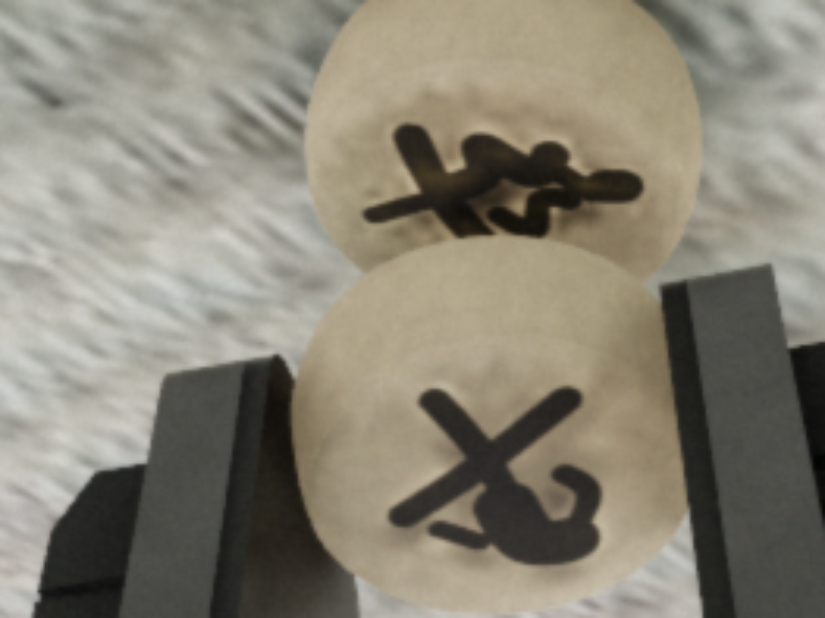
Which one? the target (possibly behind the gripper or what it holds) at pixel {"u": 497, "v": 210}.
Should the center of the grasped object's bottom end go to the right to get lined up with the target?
no
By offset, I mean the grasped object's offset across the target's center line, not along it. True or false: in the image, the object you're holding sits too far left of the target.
False
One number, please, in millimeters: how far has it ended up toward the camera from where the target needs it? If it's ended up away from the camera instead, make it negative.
-5.8 mm
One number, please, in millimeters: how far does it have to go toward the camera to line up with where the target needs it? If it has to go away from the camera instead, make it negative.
+5.8 mm
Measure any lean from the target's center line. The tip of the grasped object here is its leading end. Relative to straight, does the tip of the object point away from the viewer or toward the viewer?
away
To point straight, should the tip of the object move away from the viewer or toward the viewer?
toward
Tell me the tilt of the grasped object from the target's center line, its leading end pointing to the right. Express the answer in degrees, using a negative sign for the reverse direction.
-7
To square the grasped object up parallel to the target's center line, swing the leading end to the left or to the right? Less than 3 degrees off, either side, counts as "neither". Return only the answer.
right
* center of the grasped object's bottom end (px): (492, 369)
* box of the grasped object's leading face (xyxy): [301, 224, 683, 499]
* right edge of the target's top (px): (687, 231)
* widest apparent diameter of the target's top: 375 px
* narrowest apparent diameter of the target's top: 253 px
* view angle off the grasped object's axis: 44 degrees
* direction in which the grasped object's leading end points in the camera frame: [-0.06, -0.71, 0.70]
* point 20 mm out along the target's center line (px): (467, 469)
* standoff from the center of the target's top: 8.0 mm
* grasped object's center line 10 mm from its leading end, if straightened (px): (478, 499)
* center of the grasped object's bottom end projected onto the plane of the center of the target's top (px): (503, 271)
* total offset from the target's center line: 5.9 mm
